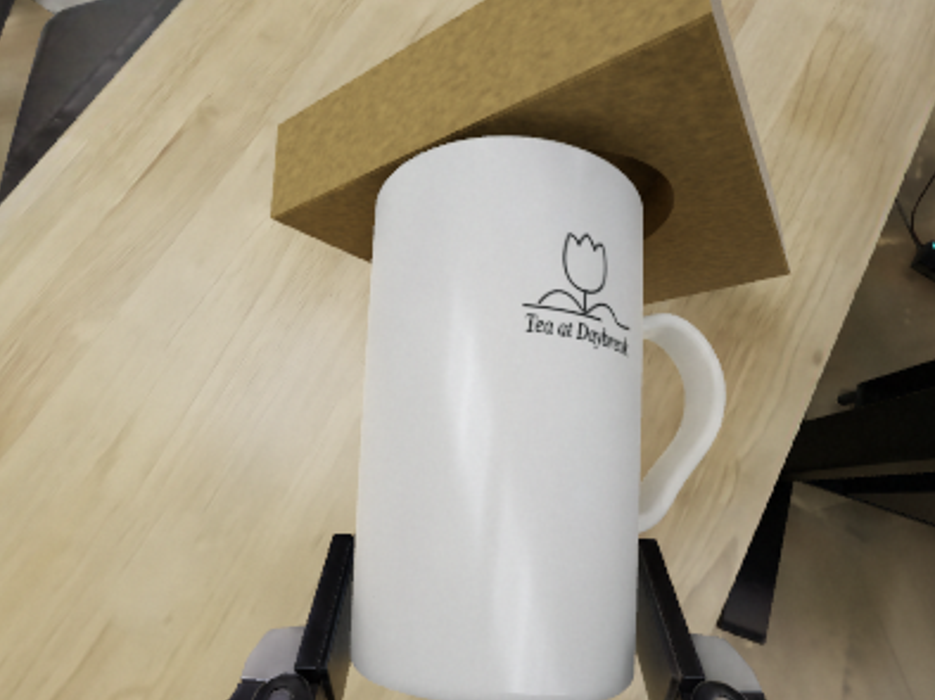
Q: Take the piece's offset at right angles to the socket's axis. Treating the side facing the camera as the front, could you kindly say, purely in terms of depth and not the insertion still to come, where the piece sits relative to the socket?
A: In front of it

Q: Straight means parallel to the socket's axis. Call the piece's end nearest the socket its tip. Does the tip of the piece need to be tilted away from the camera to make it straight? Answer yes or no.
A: no

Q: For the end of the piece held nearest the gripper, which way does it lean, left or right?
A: left

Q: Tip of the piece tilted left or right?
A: Right

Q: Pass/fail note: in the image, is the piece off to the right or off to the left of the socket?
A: Off to the left
